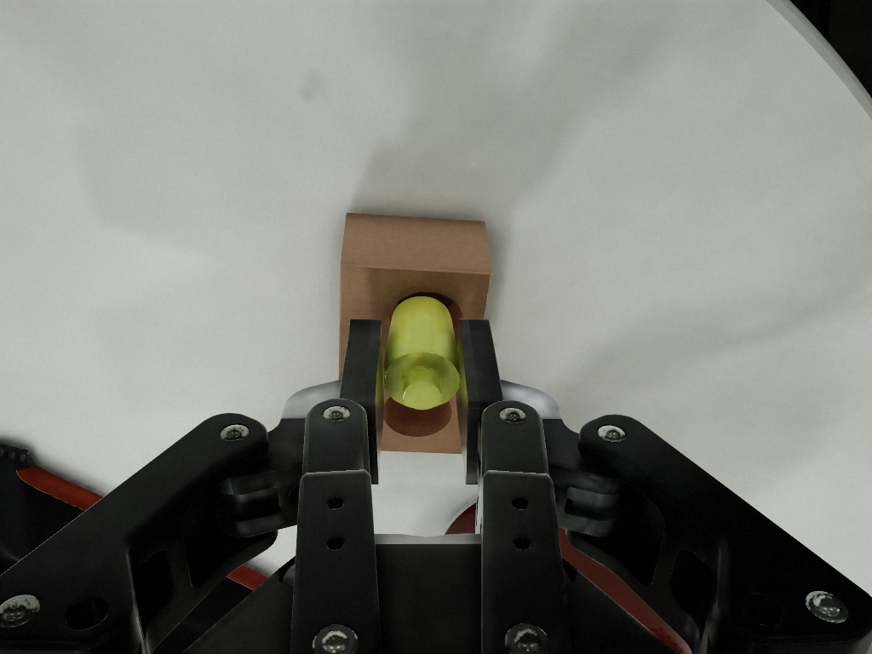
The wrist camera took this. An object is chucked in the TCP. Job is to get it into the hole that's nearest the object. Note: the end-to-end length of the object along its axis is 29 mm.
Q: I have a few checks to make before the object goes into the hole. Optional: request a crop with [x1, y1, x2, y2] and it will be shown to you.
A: [310, 240, 520, 450]
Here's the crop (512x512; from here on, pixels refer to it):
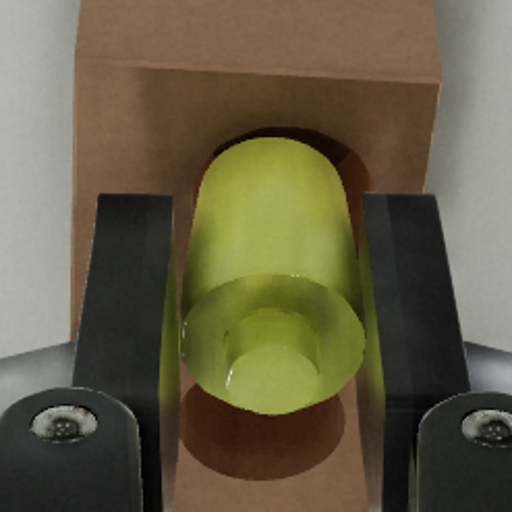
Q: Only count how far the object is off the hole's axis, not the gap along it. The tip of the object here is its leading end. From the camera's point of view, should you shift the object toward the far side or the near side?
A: The far side
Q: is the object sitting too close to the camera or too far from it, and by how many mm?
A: too close to the camera, 3 mm
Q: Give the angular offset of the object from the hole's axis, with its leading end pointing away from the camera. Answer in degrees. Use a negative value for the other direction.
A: +1
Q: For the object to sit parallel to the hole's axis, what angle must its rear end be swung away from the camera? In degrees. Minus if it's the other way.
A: +1
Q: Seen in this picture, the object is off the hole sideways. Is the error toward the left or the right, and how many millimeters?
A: Toward the left, 1 mm
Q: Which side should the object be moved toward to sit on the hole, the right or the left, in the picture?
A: right
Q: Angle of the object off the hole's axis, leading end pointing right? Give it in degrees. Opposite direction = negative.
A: 0
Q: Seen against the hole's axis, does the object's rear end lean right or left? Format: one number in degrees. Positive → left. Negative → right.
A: 0
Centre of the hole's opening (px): (283, 202)
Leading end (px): (271, 194)
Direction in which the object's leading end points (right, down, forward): [-0.02, -0.62, 0.79]
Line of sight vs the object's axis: 37 degrees
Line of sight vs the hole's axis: 39 degrees
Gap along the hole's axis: 3 mm
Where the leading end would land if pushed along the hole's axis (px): (271, 179)
